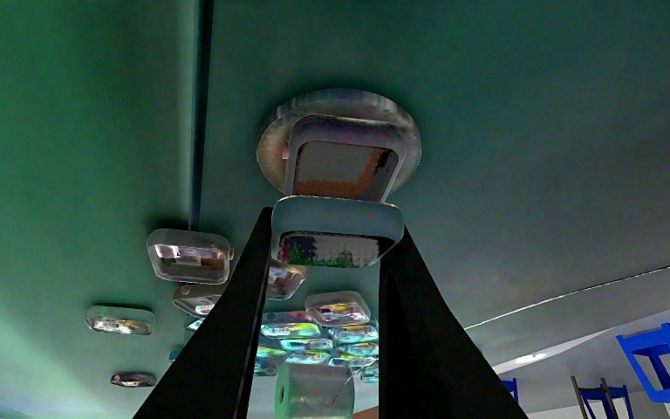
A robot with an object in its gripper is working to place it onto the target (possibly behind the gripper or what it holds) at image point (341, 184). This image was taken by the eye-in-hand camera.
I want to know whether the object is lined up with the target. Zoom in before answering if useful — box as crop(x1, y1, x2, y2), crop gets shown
crop(250, 100, 460, 310)
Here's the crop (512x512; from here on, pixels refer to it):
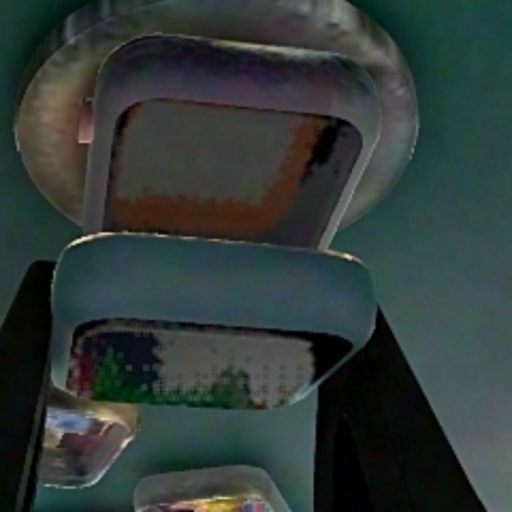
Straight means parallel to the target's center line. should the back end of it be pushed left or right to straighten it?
right
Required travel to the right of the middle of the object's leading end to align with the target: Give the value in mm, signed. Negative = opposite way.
3.3
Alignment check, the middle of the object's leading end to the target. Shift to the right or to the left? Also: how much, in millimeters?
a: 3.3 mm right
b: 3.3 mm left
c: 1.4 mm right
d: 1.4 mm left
a
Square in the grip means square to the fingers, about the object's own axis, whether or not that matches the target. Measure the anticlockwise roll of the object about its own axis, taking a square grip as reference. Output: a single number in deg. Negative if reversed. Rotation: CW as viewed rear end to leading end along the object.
-1.1
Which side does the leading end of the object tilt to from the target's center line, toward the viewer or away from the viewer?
toward
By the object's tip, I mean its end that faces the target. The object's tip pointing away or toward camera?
toward
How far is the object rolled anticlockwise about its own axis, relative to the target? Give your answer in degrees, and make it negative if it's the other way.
-0.8
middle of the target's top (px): (221, 205)
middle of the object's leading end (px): (198, 303)
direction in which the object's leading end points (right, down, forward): [0.02, -0.93, 0.36]
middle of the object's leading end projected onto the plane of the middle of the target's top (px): (197, 206)
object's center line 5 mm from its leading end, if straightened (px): (198, 337)
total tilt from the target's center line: 12.3°
